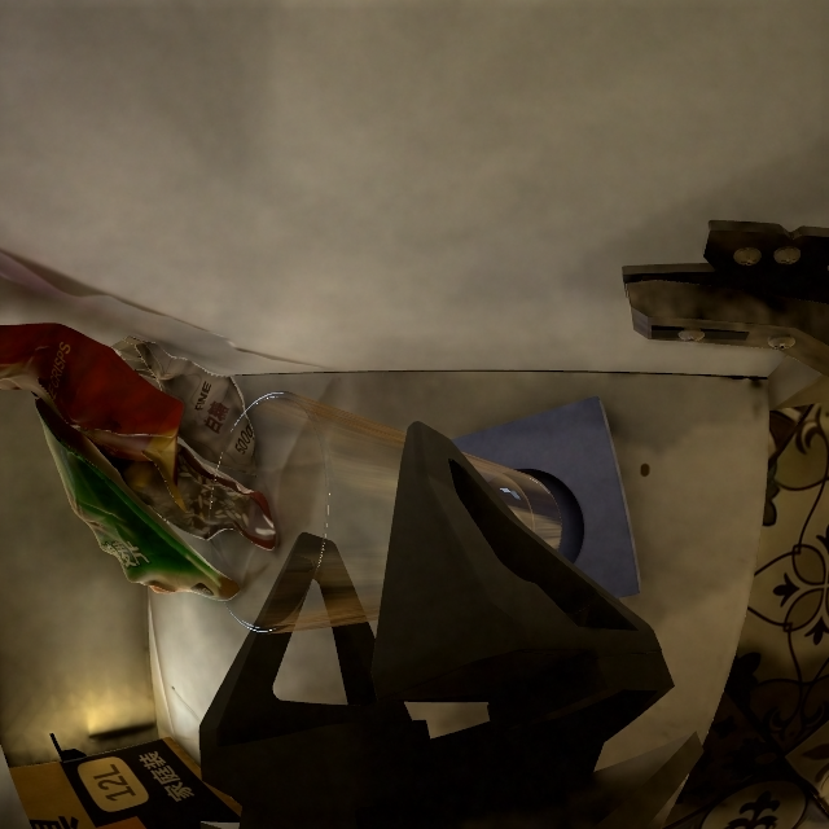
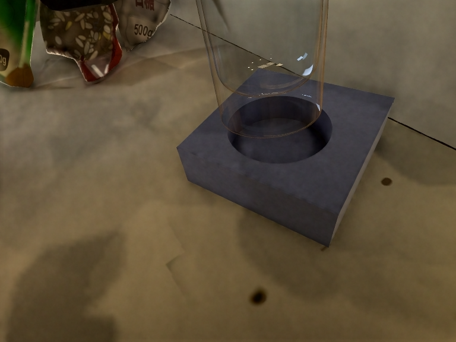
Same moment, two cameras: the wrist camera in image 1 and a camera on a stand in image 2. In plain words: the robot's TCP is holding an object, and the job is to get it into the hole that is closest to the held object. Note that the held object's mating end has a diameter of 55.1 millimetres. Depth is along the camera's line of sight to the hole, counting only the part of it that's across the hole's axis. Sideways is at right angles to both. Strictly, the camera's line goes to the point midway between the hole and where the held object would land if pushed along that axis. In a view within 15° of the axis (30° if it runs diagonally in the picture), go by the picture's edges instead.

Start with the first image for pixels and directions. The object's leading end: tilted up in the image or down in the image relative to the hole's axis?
down
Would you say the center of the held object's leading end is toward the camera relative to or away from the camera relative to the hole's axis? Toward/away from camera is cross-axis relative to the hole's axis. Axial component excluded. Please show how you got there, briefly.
The first image: leading end at (507, 530), hole at (523, 529)
The second image: leading end at (270, 113), hole at (278, 125)
Let g be the gap along the axis, d the offset away from the first image's camera, and s the offset downward in the first image
s ≈ -1.9 mm
In the first image it looks 6.9 mm out along the axis: 0.29 g + 0.96 d + 0.02 s = 6.9
In the second image it looks 6.7 mm out along the axis: 0.77 g + 0.22 d - 0.6 s = 6.7
Solving: g = 5.6 mm, d = 5.5 mm
=> away
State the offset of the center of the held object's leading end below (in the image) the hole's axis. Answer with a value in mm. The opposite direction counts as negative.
-1.9
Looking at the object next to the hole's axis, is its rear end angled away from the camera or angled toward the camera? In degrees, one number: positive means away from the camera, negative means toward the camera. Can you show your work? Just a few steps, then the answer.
Leading end at (507, 530)
50 mm back along its center line: (443, 527)
If it were straight, that would be at (463, 542)
The difference has a component of 15.6 px away from the camera
At about 2.51 px/mm, that's 15.6 / 2.51 = 6.2 mm
Its rear end leans asin(6.2 / 50) = 7° that way, so its leading end points toward the camera
=> 7
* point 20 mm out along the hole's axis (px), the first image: (510, 534)
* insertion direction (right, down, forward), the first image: [0.51, 0.16, 0.84]
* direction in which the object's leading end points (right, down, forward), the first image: [0.64, 0.24, 0.73]
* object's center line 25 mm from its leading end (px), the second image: (266, 68)
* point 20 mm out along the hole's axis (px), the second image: (278, 95)
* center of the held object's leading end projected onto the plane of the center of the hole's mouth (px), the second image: (270, 121)
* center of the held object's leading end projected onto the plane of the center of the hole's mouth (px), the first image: (511, 529)
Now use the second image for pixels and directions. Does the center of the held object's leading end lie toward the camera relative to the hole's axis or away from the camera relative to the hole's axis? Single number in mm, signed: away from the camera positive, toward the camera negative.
3.8
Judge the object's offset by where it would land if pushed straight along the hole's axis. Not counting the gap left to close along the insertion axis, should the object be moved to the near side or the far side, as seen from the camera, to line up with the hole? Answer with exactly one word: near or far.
near
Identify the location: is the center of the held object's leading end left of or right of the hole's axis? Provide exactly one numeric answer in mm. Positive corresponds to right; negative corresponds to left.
-4.5
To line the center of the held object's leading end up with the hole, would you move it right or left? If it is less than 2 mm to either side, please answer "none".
right
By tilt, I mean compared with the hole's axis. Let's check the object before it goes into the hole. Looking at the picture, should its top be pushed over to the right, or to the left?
Right
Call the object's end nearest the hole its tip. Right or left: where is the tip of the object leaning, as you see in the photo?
right
